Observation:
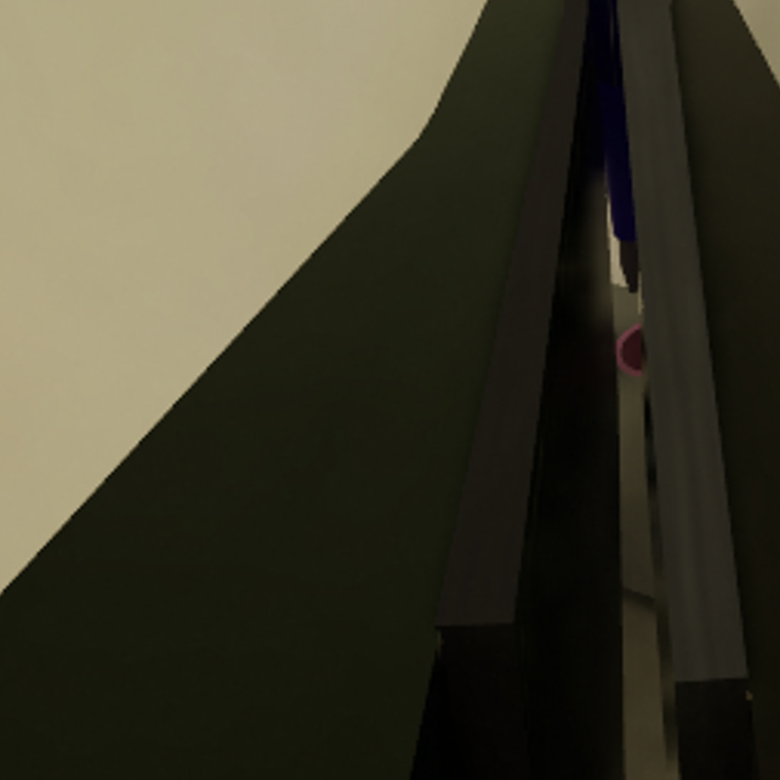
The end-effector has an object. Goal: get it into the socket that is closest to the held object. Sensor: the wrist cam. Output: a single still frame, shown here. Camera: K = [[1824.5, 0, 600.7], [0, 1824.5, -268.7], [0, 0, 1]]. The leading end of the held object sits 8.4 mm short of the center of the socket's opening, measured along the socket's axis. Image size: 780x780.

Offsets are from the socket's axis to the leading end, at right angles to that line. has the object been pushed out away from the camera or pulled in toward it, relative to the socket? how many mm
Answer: pulled in toward the camera, 2.8 mm
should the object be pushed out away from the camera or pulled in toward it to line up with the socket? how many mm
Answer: pushed out away from the camera, 2.8 mm
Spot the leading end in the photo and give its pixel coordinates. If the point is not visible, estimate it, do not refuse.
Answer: (633, 290)
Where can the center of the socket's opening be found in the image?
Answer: (652, 347)
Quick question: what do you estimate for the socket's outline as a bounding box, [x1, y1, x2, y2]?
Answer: [620, 324, 683, 371]
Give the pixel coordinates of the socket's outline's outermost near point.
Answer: (657, 370)
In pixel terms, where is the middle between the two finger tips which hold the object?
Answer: (624, 86)
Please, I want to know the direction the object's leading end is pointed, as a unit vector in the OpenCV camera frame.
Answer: [0.05, 0.92, 0.38]
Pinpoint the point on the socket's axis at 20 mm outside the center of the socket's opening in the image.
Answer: (602, 144)
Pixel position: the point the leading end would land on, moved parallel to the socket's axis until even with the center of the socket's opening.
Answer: (653, 374)
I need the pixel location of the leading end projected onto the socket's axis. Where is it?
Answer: (631, 264)
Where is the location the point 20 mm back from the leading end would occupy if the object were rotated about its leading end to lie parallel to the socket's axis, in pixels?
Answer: (580, 74)
